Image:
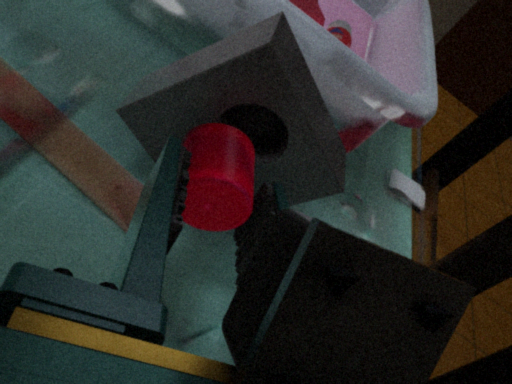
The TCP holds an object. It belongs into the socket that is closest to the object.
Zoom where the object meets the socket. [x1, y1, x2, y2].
[120, 20, 330, 230]
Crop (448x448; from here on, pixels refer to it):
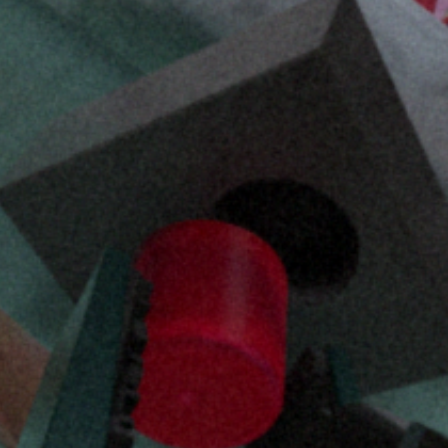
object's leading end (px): (209, 280)
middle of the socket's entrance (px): (280, 247)
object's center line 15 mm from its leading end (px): (199, 338)
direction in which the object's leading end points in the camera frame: [0.05, -0.73, 0.68]
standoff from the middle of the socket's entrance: 15.7 mm
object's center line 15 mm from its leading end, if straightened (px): (187, 331)
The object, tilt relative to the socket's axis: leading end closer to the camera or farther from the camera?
closer
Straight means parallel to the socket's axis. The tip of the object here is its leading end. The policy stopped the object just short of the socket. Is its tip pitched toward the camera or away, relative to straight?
Its tip is pitched toward the camera.
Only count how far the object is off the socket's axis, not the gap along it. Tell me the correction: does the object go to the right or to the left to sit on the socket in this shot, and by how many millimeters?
To the right, 10.2 millimeters
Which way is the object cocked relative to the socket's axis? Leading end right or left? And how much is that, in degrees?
9° left
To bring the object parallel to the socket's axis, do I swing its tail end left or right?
left
